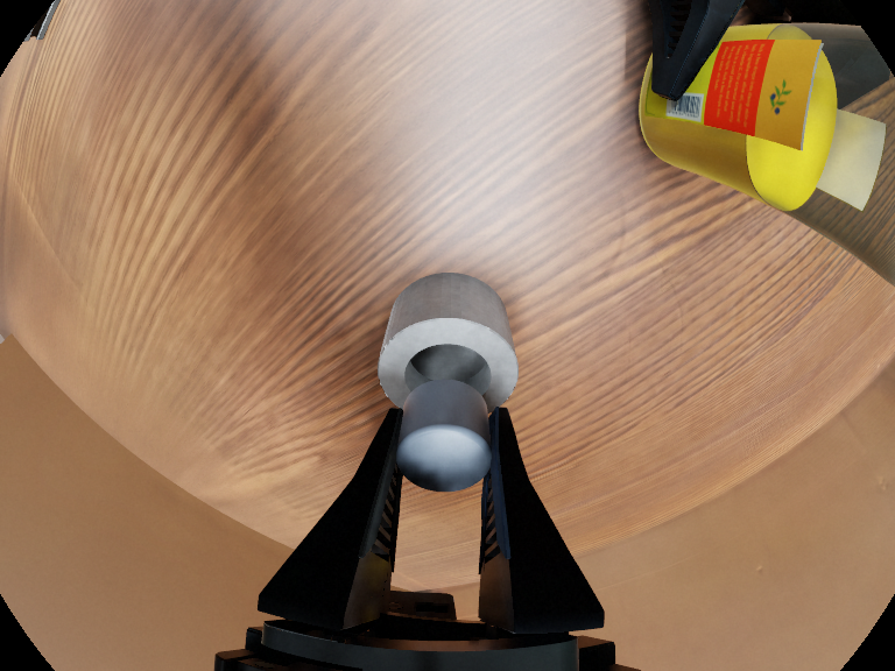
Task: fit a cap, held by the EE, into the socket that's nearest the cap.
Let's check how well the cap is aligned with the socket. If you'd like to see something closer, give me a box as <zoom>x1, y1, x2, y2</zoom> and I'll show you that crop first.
<zoom>370, 270, 620, 520</zoom>
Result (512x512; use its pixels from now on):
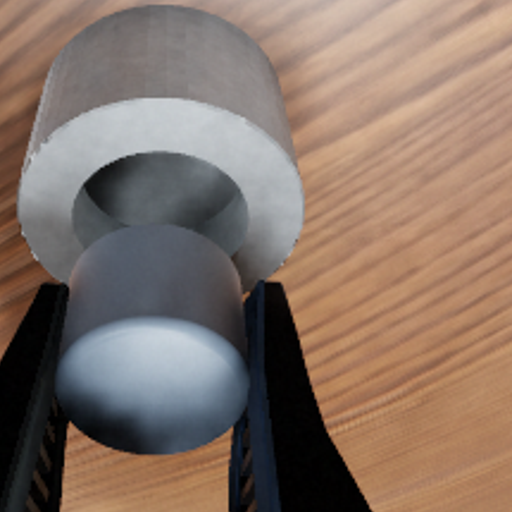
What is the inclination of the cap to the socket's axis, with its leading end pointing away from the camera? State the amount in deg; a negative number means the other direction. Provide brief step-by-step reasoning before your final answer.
If it were straight, the cap would be seen about 49° from end-on
It's seen about 38° from end-on
Its back end leans 49 - 38 = 11° towards the camera, so its leading end points away from the camera
Answer: 11
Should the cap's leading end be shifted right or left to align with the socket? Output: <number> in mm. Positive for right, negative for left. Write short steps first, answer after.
Leading end at (154, 296), socket at (160, 222)
Gap along the axis ≈ 20.6 mm
Pushed straight in, it lands at (156, 220)
Its miss has a component of 3.4 px left
Scale that way ≈ 4.84 px/mm
Offset = 3.4 / 4.84 = 0.7 mm
Answer: 0.7
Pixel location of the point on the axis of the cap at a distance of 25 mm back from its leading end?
(152, 392)
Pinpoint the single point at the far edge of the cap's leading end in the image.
(153, 359)
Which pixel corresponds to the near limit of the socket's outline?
(162, 151)
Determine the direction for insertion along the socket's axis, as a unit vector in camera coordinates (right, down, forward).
[0.02, -0.59, 0.81]
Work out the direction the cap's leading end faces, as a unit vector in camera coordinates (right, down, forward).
[0.01, -0.43, 0.90]
